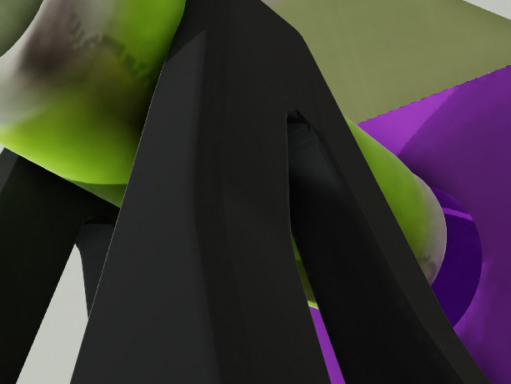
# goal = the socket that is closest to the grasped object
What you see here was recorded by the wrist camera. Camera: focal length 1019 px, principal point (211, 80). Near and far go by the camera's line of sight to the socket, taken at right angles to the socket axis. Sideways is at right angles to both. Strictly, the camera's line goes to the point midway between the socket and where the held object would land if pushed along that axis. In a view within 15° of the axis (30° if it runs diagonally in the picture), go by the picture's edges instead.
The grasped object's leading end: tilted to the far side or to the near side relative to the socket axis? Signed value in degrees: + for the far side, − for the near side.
0
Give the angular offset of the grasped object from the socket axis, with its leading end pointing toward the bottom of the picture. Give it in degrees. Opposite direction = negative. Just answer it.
0
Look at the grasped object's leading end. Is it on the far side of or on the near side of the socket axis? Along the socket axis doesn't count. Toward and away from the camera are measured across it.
far side
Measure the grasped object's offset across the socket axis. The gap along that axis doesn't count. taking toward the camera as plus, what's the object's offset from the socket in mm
-2.5 mm
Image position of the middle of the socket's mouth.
(400, 266)
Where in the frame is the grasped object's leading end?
(376, 247)
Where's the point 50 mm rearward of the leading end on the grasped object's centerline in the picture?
(111, 75)
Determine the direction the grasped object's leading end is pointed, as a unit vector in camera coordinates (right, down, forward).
[0.61, 0.43, 0.66]
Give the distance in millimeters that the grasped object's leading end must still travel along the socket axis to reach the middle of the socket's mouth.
2.9 mm
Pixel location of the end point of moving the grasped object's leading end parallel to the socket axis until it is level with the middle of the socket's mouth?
(388, 254)
